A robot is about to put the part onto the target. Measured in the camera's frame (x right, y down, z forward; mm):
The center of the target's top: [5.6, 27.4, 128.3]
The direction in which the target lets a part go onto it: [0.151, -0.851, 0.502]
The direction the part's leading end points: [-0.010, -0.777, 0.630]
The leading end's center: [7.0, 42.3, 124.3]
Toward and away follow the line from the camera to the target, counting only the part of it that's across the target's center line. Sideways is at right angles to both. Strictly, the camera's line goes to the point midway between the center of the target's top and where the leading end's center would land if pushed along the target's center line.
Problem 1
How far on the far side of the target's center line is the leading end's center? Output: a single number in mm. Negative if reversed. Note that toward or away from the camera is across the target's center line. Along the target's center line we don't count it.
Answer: +4
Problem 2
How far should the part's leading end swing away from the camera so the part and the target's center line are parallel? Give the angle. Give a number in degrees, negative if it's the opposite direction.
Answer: -9
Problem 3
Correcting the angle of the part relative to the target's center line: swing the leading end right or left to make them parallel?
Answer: right
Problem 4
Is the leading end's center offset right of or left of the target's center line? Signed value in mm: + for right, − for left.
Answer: +4
